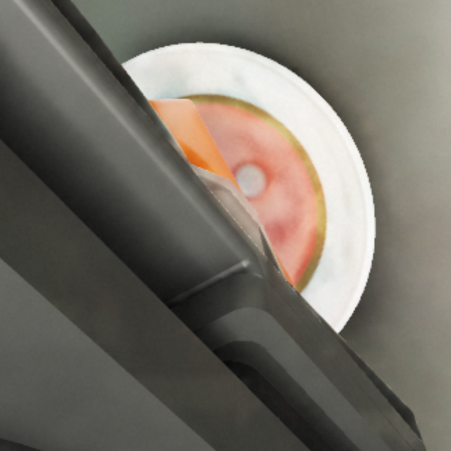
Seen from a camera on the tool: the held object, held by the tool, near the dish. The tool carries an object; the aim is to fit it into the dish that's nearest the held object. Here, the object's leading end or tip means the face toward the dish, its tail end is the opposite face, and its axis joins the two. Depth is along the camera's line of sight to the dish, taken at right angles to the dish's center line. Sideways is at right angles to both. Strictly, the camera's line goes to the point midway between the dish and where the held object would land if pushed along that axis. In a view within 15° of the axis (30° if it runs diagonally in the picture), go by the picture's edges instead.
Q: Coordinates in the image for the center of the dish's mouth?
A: (198, 219)
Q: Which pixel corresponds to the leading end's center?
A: (200, 233)
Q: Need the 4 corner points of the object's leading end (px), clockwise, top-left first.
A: (94, 155), (190, 96), (313, 316), (210, 367)
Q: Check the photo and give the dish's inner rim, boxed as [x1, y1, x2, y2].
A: [53, 52, 363, 379]
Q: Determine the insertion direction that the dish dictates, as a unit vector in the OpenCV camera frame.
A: [0.32, -0.11, 0.94]
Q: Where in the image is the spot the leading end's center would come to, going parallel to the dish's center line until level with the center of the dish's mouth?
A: (205, 231)
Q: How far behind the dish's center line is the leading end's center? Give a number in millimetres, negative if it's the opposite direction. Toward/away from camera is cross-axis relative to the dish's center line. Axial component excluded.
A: -0.2
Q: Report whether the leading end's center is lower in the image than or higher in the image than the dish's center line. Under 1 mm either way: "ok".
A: Lower
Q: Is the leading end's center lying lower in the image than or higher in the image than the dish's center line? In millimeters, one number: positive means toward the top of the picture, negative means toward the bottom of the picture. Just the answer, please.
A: -3.4
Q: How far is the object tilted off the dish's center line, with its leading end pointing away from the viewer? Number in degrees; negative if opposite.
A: 6
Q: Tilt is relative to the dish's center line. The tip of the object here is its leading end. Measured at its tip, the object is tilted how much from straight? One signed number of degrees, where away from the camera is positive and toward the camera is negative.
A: +6°
